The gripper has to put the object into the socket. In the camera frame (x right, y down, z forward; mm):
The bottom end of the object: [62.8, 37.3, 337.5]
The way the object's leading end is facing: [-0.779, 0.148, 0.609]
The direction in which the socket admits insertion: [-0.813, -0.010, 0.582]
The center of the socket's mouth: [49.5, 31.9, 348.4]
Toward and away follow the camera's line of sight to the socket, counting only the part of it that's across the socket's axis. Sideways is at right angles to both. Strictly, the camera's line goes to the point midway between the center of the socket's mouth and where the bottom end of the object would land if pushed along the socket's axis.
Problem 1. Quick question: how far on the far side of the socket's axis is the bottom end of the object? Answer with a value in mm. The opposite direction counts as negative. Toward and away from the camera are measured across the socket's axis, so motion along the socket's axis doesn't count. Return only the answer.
-0.5
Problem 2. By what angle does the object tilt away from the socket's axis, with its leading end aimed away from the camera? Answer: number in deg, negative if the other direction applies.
+3
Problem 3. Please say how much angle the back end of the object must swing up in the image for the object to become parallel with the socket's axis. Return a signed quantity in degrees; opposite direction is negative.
-9
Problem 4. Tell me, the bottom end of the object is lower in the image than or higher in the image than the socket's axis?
lower
